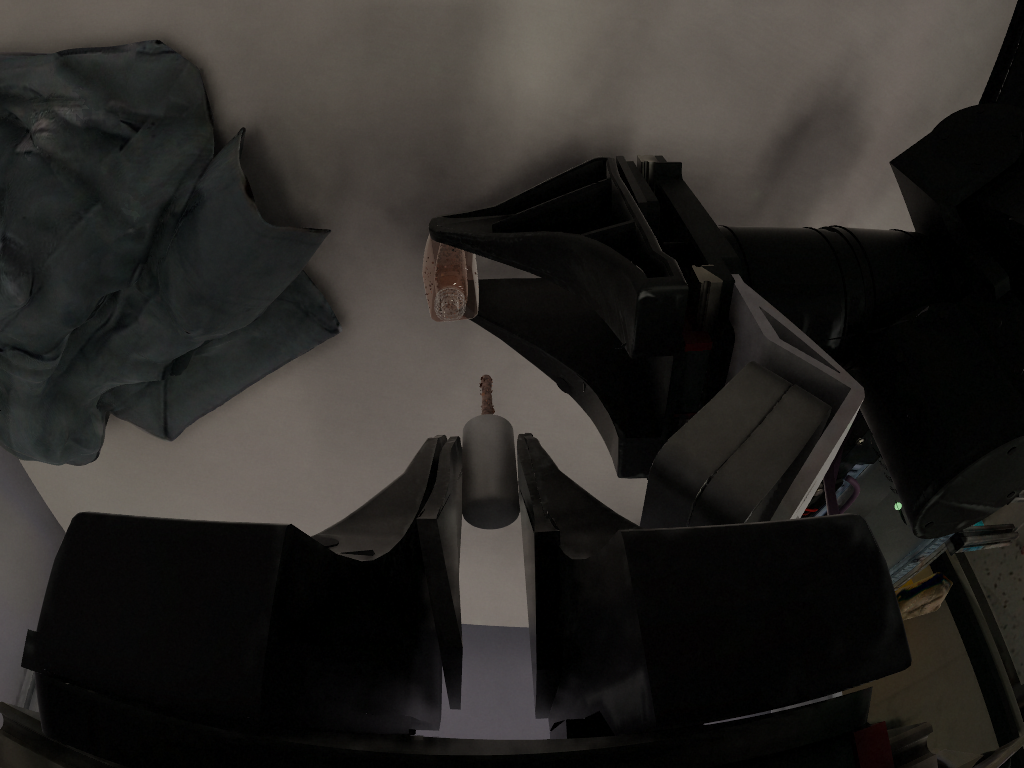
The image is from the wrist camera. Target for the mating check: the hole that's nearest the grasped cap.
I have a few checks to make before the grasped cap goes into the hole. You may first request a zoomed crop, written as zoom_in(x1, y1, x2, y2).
zoom_in(390, 260, 590, 460)
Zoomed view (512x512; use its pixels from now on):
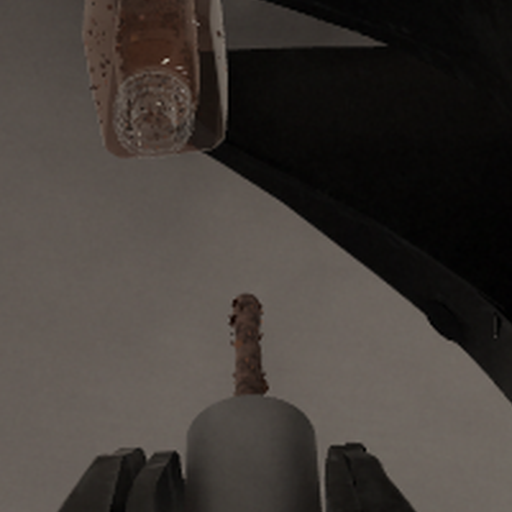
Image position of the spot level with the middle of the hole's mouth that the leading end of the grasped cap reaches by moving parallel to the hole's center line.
(244, 151)
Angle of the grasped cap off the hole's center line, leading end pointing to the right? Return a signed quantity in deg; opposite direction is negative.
-1
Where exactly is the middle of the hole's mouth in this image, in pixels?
(152, 130)
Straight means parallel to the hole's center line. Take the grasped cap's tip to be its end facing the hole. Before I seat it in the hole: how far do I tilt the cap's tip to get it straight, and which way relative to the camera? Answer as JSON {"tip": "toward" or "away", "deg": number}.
{"tip": "toward", "deg": 2}
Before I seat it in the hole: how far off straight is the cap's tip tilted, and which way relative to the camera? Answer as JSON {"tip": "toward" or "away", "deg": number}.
{"tip": "away", "deg": 2}
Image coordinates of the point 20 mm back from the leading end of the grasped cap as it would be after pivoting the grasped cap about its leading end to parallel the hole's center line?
(246, 415)
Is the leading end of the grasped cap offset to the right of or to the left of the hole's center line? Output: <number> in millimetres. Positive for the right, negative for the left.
13.5
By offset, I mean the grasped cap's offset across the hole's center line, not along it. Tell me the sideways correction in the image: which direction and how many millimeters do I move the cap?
Left, 13.5 mm
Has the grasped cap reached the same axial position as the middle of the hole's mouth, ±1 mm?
no
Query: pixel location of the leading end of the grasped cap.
(245, 302)
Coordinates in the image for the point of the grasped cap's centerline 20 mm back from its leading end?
(249, 412)
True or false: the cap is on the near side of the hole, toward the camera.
False
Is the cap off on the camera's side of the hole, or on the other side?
the other side
